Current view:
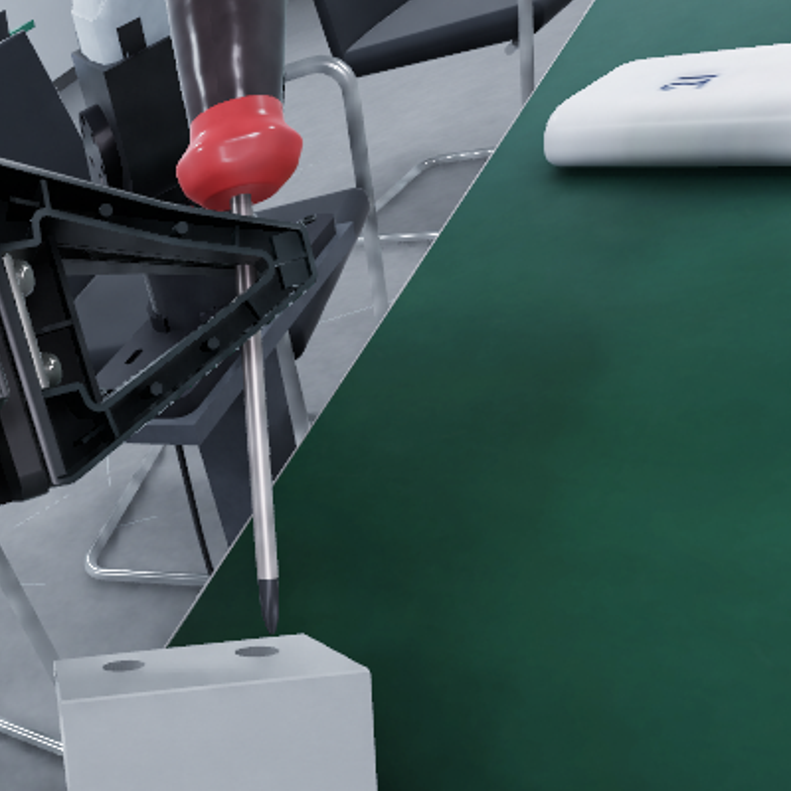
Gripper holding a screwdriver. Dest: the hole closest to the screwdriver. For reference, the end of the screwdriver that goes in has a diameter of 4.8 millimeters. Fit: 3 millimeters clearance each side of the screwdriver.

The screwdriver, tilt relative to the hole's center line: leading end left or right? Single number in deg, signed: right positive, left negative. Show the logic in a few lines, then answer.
Leading end at [271, 633]
50 mm back along its center line: [259, 428]
If it were straight, that would be at [256, 429]
The difference has a component of 2.3 px right
At about 4.46 px/mm, that's 2.3 / 4.46 = 0.5 mm
Its back end leans asin(0.5 / 50) = 1° that way, so its leading end points left
=> -1

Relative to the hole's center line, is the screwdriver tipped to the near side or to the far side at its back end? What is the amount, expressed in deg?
Far side, 1 degree

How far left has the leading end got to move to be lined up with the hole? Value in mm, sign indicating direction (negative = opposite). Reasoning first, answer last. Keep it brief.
Leading end at [271, 633], hole at [256, 651]
Gap along the axis ≈ 4.4 mm
Pushed straight in, it lands at [273, 651]
Its miss has a component of 16.1 px right
Scale that way ≈ 4.27 px/mm
Offset = 16.1 / 4.27 = 3.8 mm
=> 3.8

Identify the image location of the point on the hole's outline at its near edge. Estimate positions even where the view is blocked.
[257, 657]

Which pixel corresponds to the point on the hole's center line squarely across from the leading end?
[255, 634]

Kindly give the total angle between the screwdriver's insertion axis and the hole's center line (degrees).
1 degree
